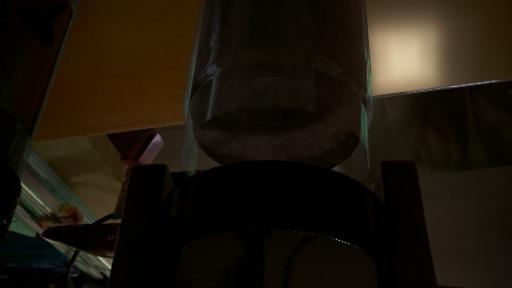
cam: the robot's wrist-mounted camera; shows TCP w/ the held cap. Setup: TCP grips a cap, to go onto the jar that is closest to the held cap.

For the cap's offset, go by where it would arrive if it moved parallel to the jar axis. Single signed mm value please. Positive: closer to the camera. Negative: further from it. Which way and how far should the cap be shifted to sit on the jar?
2.1

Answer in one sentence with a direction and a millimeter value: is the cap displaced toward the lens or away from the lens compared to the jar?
It is displaced 2.1 mm away from the lens.

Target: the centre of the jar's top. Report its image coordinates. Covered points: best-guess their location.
(276, 134)

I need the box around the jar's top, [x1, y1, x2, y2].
[192, 77, 361, 179]

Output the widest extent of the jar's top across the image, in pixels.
169 px

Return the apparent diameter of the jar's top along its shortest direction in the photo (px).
102 px

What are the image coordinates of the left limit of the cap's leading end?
(162, 217)

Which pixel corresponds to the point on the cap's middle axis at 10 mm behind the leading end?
(271, 268)

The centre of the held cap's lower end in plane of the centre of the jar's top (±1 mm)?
No

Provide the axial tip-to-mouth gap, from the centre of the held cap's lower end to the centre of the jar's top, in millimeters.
20.4 mm

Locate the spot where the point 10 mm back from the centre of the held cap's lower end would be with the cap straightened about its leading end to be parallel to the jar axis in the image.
(271, 268)

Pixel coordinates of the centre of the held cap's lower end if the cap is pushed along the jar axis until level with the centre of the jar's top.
(277, 139)

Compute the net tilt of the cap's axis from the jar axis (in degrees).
1°
